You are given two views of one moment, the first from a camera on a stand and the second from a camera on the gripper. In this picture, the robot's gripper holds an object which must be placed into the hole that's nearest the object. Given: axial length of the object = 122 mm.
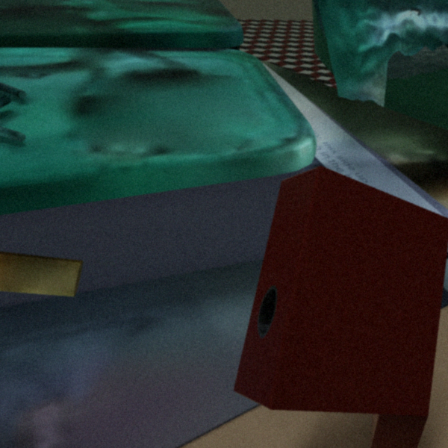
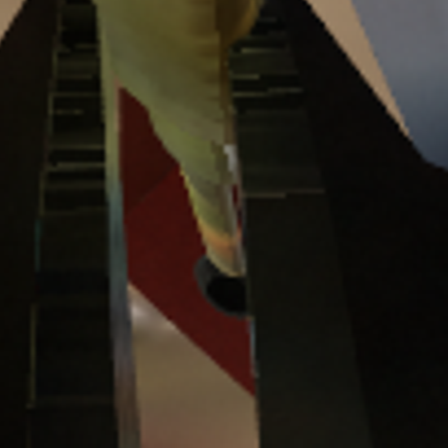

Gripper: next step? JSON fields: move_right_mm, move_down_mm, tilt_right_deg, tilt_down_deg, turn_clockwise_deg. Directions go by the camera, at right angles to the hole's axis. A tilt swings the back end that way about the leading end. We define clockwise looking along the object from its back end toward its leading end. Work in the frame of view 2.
{"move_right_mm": -0.3, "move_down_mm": 0.4, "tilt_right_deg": 1, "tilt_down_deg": 6, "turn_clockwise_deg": 0}
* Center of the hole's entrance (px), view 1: x=267, y=311
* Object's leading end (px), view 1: x=80, y=278
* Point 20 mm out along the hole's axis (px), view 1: x=176, y=295
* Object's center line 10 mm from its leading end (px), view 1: x=10, y=271
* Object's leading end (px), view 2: x=226, y=256
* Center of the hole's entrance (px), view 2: x=228, y=284
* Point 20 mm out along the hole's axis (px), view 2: x=226, y=272
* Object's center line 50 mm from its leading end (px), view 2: x=202, y=141
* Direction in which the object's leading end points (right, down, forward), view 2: [0.08, 0.42, 0.90]
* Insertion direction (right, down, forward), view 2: [0.06, 0.33, 0.94]
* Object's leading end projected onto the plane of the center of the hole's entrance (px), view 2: x=230, y=281
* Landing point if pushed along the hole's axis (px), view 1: x=266, y=311
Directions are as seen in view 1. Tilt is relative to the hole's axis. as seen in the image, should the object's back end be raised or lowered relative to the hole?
it should be raised.
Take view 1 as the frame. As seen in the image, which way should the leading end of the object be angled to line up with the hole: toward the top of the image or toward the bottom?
bottom
